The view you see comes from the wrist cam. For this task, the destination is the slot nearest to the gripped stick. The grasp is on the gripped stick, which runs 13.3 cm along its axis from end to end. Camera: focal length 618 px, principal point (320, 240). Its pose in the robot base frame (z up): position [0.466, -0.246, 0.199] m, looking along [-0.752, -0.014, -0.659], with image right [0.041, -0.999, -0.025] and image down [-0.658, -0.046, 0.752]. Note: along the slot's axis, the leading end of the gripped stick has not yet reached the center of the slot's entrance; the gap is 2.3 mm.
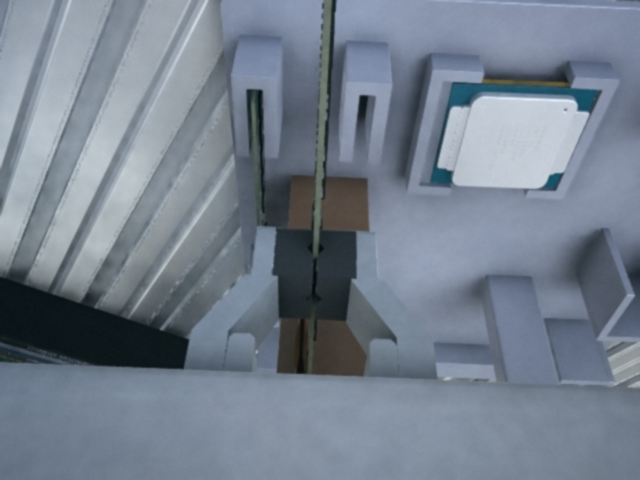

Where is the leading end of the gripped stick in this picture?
(310, 345)
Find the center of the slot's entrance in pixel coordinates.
(300, 348)
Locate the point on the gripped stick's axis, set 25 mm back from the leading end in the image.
(312, 298)
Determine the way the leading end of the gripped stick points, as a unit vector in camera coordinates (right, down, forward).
[-0.04, 0.68, 0.73]
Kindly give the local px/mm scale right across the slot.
3.0
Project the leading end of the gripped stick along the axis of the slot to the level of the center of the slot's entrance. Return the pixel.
(310, 348)
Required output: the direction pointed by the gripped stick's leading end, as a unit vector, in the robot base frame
[-1.00, 0.00, 0.03]
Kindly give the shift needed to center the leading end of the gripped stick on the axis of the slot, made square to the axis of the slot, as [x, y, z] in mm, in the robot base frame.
[0.0, 3.1, 0.2]
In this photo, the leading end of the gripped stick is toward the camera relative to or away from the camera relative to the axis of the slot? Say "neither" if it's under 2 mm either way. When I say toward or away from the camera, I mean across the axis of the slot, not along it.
neither
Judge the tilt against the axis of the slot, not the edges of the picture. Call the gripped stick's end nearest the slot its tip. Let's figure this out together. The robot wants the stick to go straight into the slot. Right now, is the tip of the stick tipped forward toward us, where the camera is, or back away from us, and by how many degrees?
Forward toward us, 2 degrees.
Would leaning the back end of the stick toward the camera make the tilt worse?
No
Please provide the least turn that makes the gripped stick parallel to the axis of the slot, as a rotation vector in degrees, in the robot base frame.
[0, -2, 0]
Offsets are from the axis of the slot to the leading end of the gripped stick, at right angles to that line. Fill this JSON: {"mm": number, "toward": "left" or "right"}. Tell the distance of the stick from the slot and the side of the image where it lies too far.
{"mm": 3.1, "toward": "right"}
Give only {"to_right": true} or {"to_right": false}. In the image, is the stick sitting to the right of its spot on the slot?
{"to_right": true}
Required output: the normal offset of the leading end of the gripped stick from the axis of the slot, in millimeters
3.2 mm
